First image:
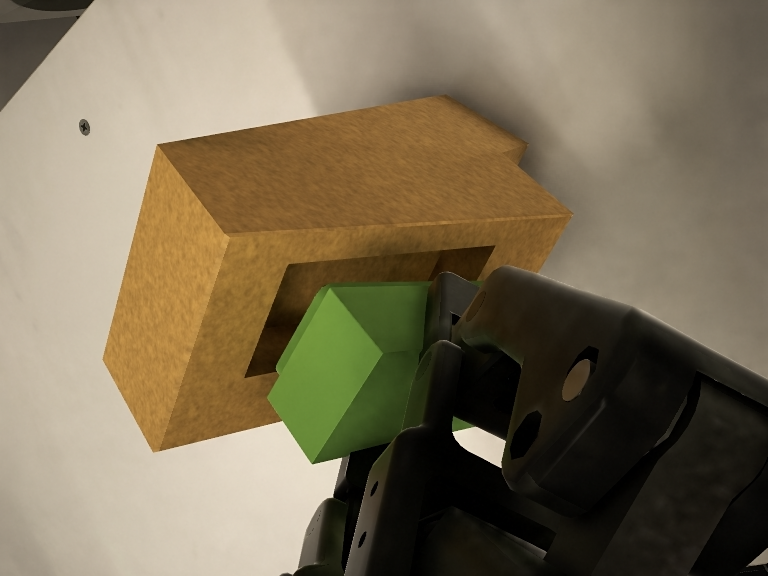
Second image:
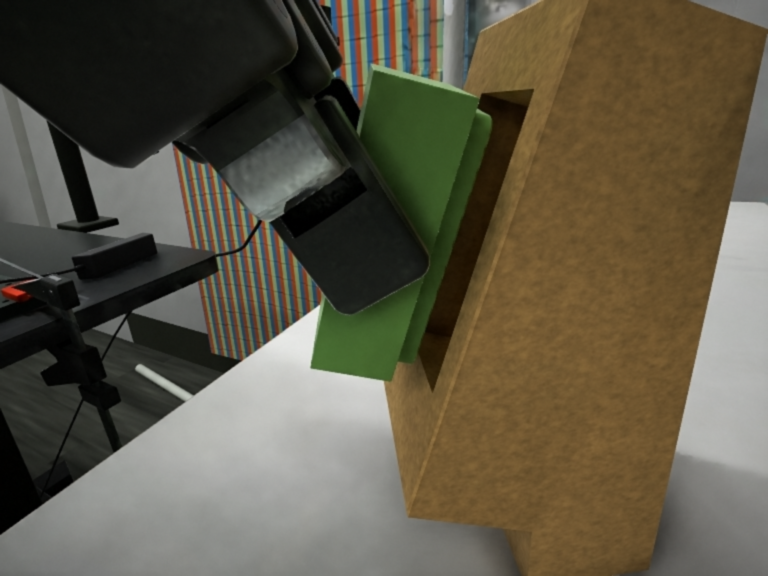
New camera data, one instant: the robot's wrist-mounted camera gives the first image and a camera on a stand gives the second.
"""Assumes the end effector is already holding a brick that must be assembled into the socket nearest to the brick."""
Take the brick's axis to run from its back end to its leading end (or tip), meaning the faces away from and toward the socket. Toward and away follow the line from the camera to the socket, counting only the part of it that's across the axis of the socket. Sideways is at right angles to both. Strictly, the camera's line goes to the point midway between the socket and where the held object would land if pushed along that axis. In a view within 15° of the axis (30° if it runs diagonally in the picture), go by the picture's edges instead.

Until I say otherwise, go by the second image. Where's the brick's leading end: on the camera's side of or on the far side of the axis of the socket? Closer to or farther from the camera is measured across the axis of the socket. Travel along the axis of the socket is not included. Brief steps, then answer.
The second image: leading end at (439, 237), socket at (457, 237)
The first image: leading end at (388, 322), socket at (378, 307)
Let g be the gap along the axis, d the offset away from the second image's camera, and s the offset downward in the second image
s ≈ 1.0 mm
In the second image it looks 4.1 mm out along the axis: 0.95 g + 0.3 d = 4.1
In the first image it looks -0.6 mm across the axis (right is positive): -0.62 d + 0.78 s = -0.6
Solving: g = 3.6 mm, d = 2.2 mm
=> Far side
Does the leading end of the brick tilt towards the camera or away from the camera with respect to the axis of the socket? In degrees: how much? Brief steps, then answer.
Leading end at (439, 237)
10 mm back along its center line: (398, 228)
If it were straight, that would be at (399, 228)
The difference has a component of 0.2 px away from the camera
At about 0.77 px/mm, that's 0.2 / 0.77 = 0.3 mm
Its back end leans asin(0.3 / 10) = 2° that way, so its leading end points towards the camera
=> Towards, 2°
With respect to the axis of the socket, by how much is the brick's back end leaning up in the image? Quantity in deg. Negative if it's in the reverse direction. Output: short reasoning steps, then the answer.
Leading end at (439, 237)
10 mm back along its center line: (398, 228)
If it were straight, that would be at (399, 228)
The difference has a component of 0.5 px down in the image
At about 4.32 px/mm, that's 0.5 / 4.32 = 0.1 mm
Its back end leans asin(0.1 / 10) = 1° that way, so its leading end points up in the image
=> -1
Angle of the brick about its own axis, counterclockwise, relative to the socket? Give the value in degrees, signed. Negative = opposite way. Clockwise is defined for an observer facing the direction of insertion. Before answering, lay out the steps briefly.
Across its leading end, its midline runs from (407, 339) to (480, 109)
Matched to the socket, that would run from (409, 345) to (476, 108)
So it's rolled about 7° clockwise
=> -7
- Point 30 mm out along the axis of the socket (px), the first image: (453, 394)
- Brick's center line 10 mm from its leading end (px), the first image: (412, 351)
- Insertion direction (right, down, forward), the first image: [-0.56, -0.63, 0.54]
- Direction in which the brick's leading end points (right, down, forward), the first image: [-0.56, -0.65, 0.51]
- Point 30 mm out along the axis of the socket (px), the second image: (331, 208)
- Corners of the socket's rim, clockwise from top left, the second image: (481, 93), (534, 88), (432, 394), (410, 329)
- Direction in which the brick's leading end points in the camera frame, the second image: [0.97, 0.19, 0.15]
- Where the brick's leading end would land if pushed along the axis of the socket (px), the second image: (454, 240)
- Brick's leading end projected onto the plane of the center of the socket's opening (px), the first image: (379, 312)
